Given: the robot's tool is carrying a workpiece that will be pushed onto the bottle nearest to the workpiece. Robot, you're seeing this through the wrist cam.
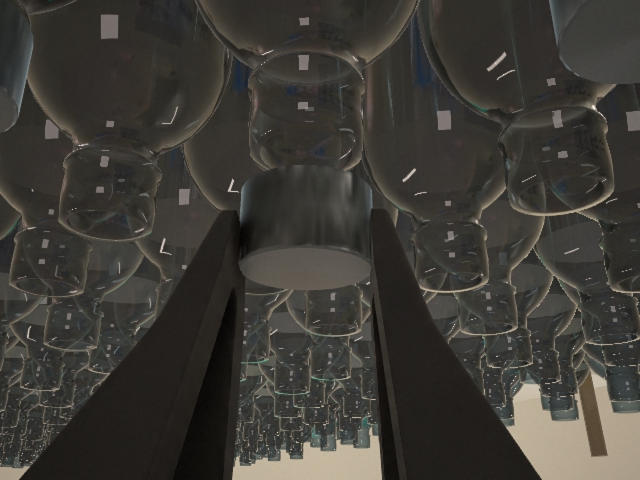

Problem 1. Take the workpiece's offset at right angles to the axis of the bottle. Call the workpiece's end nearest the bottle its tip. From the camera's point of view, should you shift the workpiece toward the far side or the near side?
The near side
